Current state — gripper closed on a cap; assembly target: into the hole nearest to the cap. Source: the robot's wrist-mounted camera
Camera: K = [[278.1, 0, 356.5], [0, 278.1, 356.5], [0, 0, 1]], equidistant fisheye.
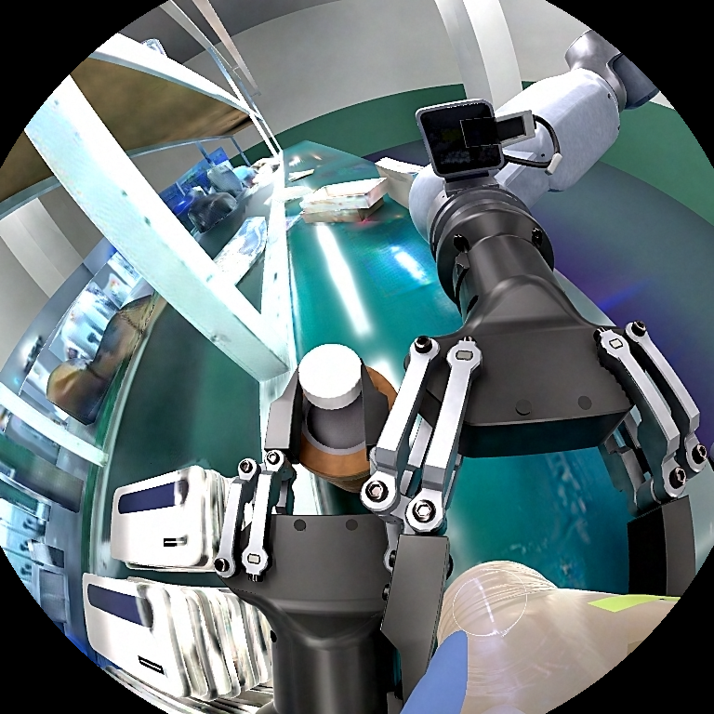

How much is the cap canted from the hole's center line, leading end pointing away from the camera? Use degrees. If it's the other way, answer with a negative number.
-4
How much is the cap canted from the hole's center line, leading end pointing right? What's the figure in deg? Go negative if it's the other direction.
3
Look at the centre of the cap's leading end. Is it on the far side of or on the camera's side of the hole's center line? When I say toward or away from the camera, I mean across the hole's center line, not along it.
Far side
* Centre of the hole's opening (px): [340, 413]
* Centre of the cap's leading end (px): [332, 382]
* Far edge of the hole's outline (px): [336, 382]
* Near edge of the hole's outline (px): [345, 448]
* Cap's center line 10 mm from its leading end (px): [330, 373]
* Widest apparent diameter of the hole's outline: 73 px
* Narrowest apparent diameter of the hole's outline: 67 px
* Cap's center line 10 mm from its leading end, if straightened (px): [331, 374]
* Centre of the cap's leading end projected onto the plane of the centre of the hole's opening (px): [333, 385]
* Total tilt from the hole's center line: 5°
